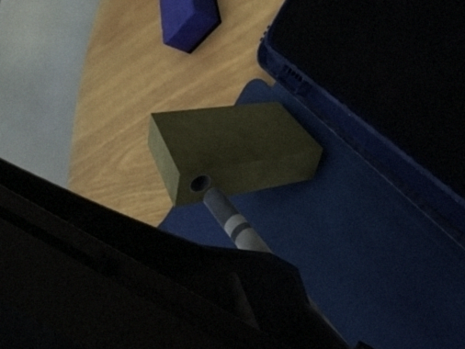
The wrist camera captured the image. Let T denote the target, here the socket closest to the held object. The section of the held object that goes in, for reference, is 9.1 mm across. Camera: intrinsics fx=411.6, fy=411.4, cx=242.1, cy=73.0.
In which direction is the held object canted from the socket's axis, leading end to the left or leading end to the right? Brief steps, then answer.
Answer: Leading end at (212, 195)
20 mm back along its center line: (236, 226)
If it were straight, that would be at (231, 230)
The difference has a component of 6.8 px to the right
At about 2.58 px/mm, that's 6.8 / 2.58 = 2.6 mm
Its back end leans asin(2.6 / 20) = 7° that way, so its leading end points to the left
Answer: left
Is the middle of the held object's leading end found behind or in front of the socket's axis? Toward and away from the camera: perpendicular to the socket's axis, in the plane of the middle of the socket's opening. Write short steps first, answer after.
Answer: Leading end at (212, 195), socket at (200, 183)
Gap along the axis ≈ 14.7 mm
Pushed straight in, it lands at (200, 172)
Its miss has a component of 9.4 px toward the viewer
Scale that way ≈ 1.46 px/mm
Offset = 9.4 / 1.46 = 6.4 mm
Answer: in front
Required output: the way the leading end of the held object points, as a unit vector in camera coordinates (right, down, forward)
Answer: [-0.54, -0.40, 0.74]
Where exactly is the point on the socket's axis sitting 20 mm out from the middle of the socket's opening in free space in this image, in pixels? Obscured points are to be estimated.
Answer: (216, 215)
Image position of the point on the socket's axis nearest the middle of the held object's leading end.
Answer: (212, 206)
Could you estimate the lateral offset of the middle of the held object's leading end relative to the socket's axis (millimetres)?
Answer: 6.8
